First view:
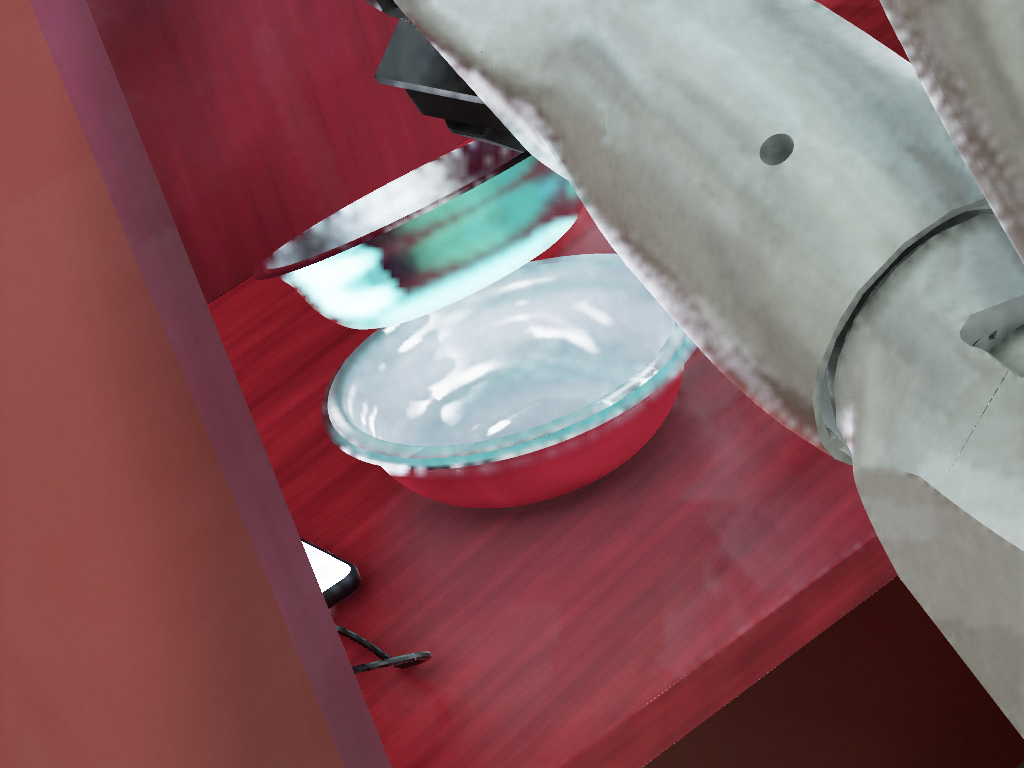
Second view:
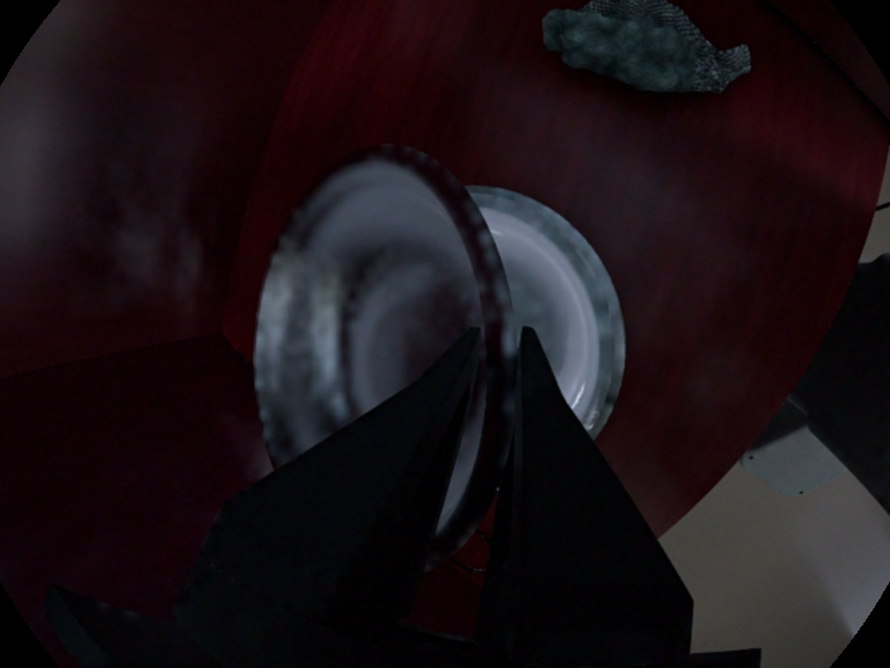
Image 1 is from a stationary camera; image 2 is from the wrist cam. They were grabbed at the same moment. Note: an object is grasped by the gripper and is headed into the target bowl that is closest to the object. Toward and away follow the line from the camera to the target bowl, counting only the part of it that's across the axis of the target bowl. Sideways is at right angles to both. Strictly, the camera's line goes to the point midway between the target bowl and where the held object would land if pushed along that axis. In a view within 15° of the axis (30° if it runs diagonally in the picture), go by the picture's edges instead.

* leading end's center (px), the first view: [469, 277]
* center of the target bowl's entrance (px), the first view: [507, 348]
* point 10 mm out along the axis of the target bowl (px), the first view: [501, 329]
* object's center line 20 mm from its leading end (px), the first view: [450, 239]
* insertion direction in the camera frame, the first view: [0.28, 0.84, 0.46]
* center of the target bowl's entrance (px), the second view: [452, 349]
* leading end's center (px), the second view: [404, 360]
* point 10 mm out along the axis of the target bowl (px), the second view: [444, 353]
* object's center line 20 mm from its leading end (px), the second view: [371, 361]
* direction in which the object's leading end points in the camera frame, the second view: [0.66, 0.03, 0.75]
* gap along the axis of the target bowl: 38.0 mm
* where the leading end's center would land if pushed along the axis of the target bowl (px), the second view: [440, 346]
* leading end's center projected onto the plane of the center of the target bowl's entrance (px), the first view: [493, 347]

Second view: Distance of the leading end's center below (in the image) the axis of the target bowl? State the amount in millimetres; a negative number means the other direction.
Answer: -4.5

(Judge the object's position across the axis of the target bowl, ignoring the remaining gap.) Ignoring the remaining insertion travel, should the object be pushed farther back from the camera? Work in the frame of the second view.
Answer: No.

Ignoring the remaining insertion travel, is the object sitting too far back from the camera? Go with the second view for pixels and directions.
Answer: Yes.

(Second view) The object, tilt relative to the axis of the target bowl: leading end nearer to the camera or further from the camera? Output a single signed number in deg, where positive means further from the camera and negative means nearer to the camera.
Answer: -10

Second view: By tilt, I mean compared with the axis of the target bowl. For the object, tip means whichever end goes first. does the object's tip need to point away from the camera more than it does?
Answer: yes

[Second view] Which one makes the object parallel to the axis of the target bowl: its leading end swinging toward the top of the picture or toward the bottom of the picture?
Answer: up

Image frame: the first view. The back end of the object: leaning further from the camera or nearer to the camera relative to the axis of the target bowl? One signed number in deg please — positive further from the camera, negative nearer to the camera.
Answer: 16

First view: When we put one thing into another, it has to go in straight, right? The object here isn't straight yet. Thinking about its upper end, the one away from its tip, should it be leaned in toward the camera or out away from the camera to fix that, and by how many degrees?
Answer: In toward the camera, 16 degrees.
